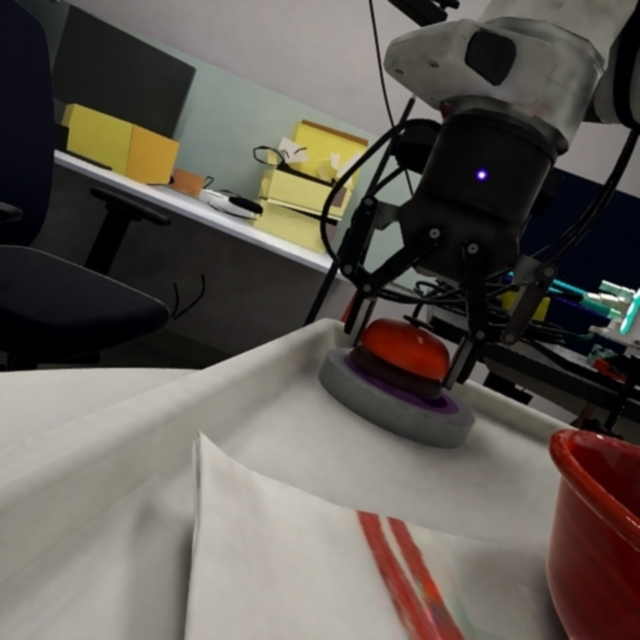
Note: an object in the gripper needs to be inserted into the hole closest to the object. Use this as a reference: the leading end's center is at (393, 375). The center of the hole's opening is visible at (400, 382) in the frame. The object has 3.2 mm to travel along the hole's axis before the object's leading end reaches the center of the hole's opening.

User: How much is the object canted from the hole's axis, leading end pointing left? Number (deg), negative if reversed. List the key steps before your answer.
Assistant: Leading end at (393, 375)
30 mm back along its center line: (409, 337)
If it were straight, that would be at (410, 338)
The difference has a component of 0.4 px left
At about 1.43 px/mm, that's 0.4 / 1.43 = 0.3 mm
Its top leans asin(0.3 / 30) = 1° that way, so its leading end points right
So: -1

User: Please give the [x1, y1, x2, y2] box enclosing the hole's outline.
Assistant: [353, 359, 447, 408]

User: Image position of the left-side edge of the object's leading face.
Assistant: (348, 354)

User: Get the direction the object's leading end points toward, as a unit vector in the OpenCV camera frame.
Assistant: [-0.37, 0.91, 0.18]

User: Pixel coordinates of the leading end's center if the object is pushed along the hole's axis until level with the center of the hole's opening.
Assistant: (391, 379)
